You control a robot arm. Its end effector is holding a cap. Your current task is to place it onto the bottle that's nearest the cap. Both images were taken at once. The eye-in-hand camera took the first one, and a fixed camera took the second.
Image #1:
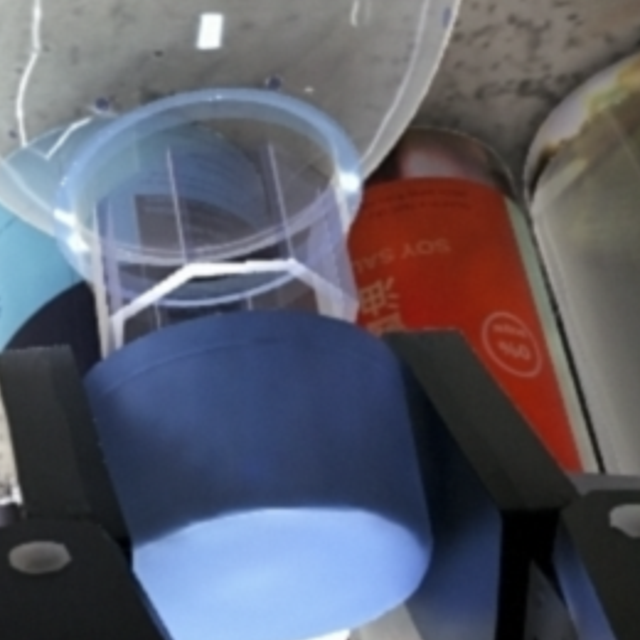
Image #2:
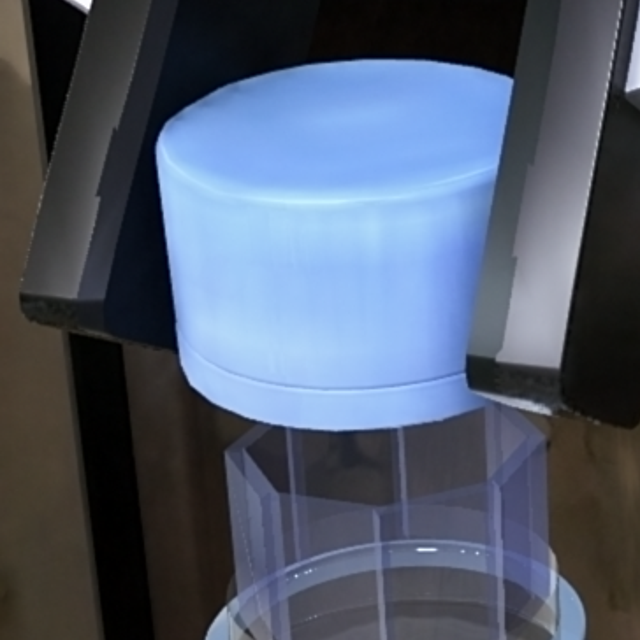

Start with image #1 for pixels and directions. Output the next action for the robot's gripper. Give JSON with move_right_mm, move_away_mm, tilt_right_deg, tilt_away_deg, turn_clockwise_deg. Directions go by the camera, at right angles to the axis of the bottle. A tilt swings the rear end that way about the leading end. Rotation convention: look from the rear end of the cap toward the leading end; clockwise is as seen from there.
{"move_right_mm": 0.6, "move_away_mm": 2.1, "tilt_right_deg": 0, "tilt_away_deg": -5, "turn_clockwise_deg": 0}
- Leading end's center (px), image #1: (232, 402)
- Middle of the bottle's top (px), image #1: (229, 342)
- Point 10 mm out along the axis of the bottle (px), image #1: (244, 428)
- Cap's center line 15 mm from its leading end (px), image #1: (255, 549)
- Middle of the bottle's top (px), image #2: (387, 443)
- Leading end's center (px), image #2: (381, 337)
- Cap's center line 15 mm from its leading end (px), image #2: (364, 163)
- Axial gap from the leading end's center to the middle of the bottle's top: 8.3 mm
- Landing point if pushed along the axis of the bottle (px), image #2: (386, 432)
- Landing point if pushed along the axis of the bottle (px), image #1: (220, 330)
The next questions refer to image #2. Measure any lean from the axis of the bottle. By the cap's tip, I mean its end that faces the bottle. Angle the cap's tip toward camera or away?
toward
